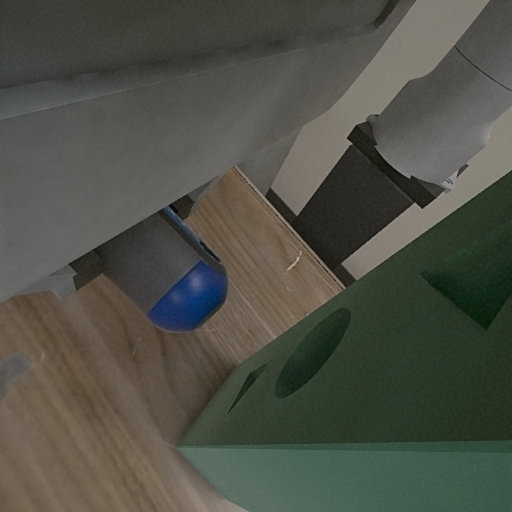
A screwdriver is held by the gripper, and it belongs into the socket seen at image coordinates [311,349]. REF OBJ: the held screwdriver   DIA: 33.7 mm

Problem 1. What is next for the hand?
Tilt the screwdriver's tail end 3 degrees toward the bottom of the picture and 6 degrees to the far side, pivoting on its leading end. Shift the screwdriver 13.9 mm toward the top of the picture and 18.0 mm to the near side. Then slide it straight in.

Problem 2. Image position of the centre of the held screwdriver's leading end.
[212, 315]

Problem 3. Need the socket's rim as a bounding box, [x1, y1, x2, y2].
[274, 307, 351, 398]

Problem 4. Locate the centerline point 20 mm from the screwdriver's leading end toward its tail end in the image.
[175, 278]

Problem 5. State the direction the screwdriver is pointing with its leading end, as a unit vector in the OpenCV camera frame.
[0.70, 0.71, 0.00]

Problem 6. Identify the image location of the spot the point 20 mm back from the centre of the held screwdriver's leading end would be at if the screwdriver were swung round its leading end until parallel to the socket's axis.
[174, 280]

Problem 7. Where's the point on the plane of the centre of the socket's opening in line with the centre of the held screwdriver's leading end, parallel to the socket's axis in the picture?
[274, 373]

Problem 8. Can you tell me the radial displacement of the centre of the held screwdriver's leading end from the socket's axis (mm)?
22.7

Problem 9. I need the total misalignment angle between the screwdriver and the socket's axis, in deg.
7
